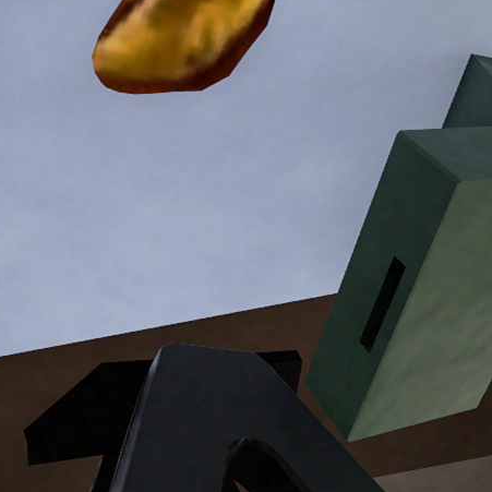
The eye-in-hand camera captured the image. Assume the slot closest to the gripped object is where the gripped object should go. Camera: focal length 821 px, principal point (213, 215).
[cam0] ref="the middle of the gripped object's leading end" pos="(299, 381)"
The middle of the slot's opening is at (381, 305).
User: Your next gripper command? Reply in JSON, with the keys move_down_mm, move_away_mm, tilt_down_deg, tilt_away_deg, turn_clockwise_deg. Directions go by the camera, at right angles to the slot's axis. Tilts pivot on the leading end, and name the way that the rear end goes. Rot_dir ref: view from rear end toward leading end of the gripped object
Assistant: {"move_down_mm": -8.4, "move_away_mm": 4.1, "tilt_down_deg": 1, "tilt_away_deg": -2, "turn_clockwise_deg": -8}
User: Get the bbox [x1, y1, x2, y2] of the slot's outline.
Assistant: [359, 255, 405, 353]
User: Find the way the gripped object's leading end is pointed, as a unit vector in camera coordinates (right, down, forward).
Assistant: [0.89, -0.08, 0.44]
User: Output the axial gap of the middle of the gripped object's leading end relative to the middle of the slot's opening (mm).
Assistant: 20.2 mm
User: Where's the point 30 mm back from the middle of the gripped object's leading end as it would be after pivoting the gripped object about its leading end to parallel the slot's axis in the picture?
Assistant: (91, 427)
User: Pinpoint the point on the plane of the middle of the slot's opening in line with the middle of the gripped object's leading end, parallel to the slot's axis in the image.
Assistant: (411, 357)
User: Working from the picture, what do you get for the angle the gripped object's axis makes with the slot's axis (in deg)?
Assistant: 2.3°
